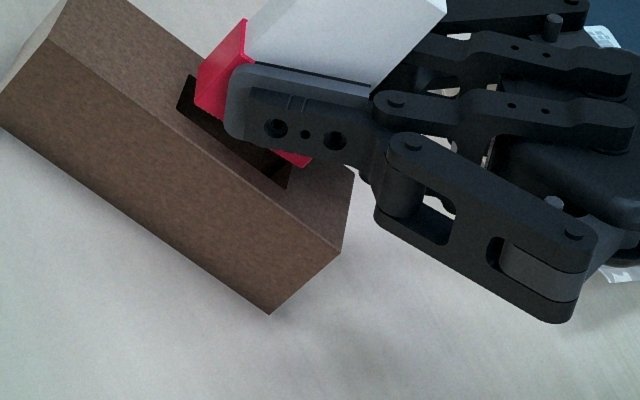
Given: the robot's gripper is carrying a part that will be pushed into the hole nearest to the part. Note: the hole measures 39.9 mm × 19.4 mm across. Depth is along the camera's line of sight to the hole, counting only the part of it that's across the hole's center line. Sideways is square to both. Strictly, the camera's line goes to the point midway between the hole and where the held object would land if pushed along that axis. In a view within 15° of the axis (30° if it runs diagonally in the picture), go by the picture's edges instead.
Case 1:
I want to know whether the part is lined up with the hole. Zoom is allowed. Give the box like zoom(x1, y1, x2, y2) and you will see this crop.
zoom(120, 0, 420, 300)
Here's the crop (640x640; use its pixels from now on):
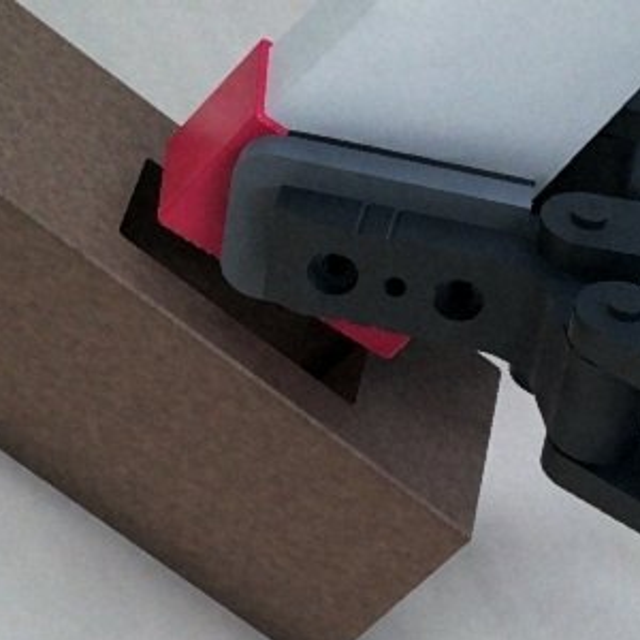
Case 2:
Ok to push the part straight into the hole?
No. Roll the part 9 deg clockwise, as seen from its back end. Then push it straight in.
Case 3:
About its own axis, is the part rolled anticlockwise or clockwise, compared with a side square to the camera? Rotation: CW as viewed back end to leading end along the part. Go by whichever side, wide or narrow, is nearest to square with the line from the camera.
Anticlockwise
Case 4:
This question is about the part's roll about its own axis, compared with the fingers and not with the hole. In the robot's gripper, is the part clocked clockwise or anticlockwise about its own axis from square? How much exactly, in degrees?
9 deg anticlockwise
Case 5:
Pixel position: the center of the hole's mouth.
x=250, y=281
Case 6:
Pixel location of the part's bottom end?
x=277, y=251
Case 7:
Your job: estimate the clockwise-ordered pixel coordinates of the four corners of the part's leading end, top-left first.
x=165, y=140, x=391, y=278, x=389, y=362, x=156, y=222
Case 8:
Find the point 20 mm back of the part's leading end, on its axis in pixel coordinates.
x=369, y=158
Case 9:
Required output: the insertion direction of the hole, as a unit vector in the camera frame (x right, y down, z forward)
[-0.63, 0.57, 0.52]
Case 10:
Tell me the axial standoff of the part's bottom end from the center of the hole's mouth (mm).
6.3
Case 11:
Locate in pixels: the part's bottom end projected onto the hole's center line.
x=278, y=253
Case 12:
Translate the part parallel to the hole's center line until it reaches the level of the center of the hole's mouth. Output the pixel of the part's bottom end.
x=249, y=279
